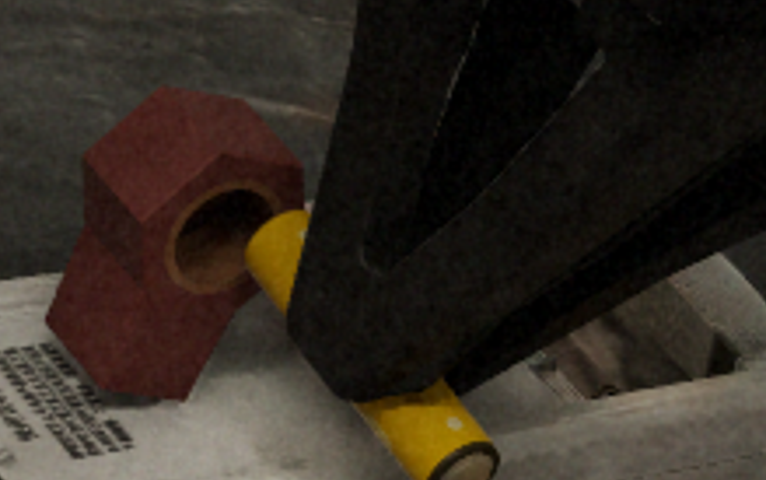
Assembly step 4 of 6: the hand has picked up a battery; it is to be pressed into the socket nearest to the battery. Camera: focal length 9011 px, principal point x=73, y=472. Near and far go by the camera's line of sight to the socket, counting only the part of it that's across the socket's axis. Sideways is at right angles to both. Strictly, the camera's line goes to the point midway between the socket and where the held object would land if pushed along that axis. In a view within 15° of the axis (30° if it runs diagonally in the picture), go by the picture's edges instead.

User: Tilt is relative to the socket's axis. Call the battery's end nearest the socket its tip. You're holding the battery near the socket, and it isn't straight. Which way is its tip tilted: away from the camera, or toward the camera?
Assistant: toward

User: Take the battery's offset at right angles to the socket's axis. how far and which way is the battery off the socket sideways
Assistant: 5 mm right

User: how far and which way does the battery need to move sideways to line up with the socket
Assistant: 5 mm left
